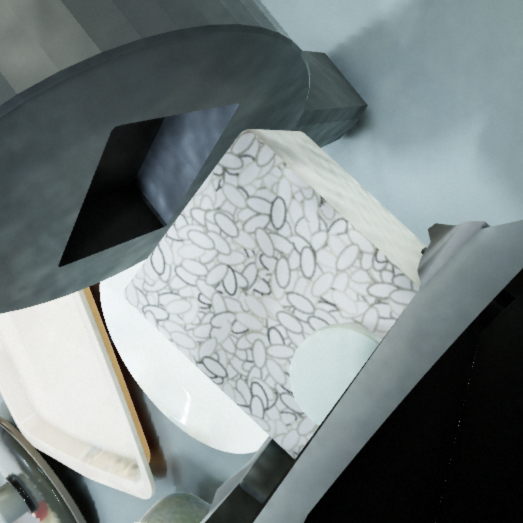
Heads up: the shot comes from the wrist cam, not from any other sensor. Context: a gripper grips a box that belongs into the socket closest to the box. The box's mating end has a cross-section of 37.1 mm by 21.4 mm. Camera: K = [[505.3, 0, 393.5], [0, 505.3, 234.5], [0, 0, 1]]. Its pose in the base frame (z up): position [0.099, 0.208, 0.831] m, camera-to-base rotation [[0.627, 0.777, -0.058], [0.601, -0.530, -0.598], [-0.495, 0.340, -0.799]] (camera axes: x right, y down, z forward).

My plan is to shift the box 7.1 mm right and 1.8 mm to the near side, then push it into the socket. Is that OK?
No. That move goes the wrong way. Tilt the box's tail end 8 degrees left, pivoting on its leading end. Roll it 22 degrees counterclockwise, as seen from its tail end. Shift the box 7.1 mm left and 1.8 mm to the near side. Then slide it straight in.

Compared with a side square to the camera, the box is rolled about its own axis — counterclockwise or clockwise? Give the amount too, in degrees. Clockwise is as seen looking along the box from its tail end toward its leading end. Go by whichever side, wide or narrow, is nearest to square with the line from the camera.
27 degrees counterclockwise

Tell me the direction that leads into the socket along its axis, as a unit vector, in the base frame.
[-1.00, 0.00, 0.00]

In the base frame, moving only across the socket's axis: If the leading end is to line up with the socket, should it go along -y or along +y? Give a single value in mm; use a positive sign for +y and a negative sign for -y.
-2.9

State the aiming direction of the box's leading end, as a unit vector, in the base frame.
[-0.99, -0.10, 0.11]

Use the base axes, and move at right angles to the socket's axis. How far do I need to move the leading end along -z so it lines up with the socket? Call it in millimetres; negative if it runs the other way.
-6.7
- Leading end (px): (214, 206)
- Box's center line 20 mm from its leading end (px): (296, 283)
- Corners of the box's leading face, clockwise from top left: (244, 124), (299, 127), (192, 264), (118, 295)
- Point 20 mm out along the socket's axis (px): (216, 279)
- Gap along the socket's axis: 8.8 mm
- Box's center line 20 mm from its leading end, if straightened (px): (283, 294)
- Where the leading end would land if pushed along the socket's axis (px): (184, 168)
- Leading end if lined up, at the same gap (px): (176, 227)
